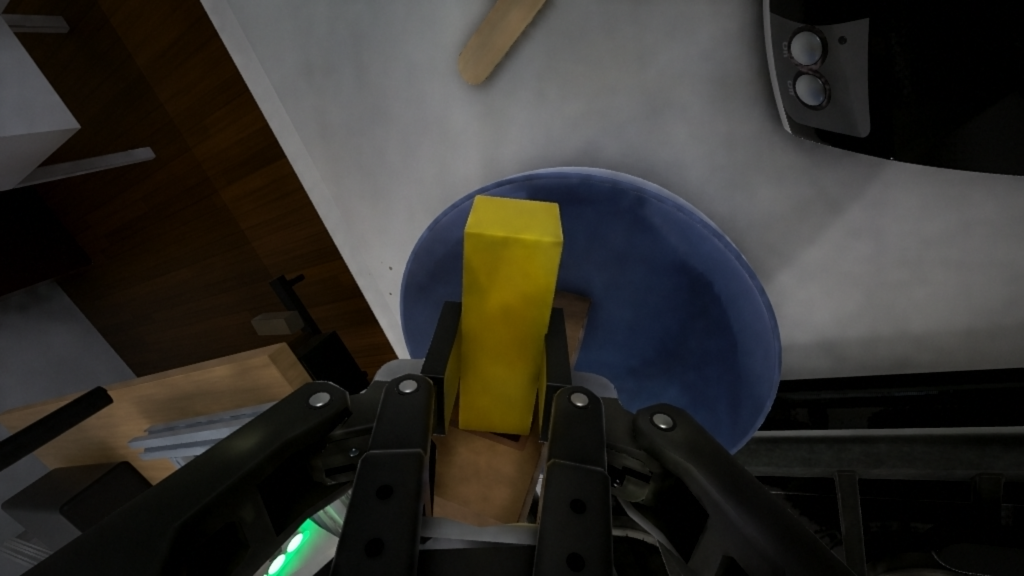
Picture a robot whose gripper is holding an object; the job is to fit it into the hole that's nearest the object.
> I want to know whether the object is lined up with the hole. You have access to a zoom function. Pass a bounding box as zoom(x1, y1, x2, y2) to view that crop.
zoom(310, 130, 690, 510)
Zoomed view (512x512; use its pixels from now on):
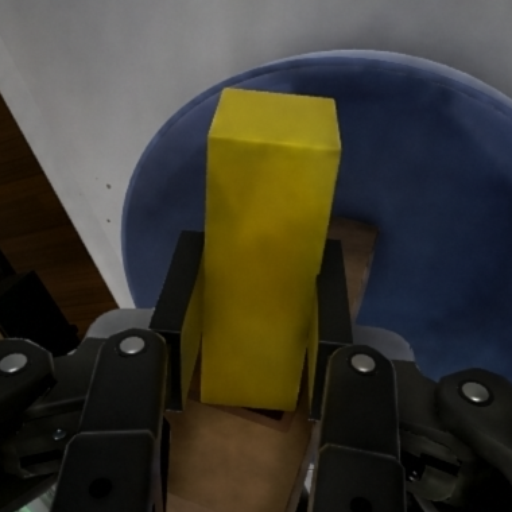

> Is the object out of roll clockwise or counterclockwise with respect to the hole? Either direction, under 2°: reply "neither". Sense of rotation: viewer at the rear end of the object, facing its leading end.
Counterclockwise

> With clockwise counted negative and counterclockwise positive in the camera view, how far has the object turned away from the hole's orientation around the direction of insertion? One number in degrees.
+17°

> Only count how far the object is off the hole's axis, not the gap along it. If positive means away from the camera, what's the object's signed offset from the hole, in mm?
-2 mm

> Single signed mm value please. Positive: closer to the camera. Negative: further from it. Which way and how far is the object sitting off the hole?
2

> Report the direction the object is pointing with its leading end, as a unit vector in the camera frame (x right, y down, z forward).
[-0.09, 0.83, 0.55]

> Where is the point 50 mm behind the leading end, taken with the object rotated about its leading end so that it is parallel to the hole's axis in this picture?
(266,228)

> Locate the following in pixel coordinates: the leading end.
(251,370)

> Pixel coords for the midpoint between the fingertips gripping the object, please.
(259,271)

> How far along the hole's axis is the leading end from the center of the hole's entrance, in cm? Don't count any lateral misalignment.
0.1 cm

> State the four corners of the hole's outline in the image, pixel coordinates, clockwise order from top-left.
(226,325), (308,351), (280,421), (187,388)

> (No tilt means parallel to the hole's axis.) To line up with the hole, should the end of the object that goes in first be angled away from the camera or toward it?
toward

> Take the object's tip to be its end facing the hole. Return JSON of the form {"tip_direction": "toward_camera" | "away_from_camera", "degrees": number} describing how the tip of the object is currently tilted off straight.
{"tip_direction": "away_from_camera", "degrees": 2}

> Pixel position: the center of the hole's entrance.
(250,369)

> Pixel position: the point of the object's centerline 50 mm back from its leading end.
(265,231)

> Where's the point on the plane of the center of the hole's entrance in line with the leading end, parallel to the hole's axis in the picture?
(250,374)
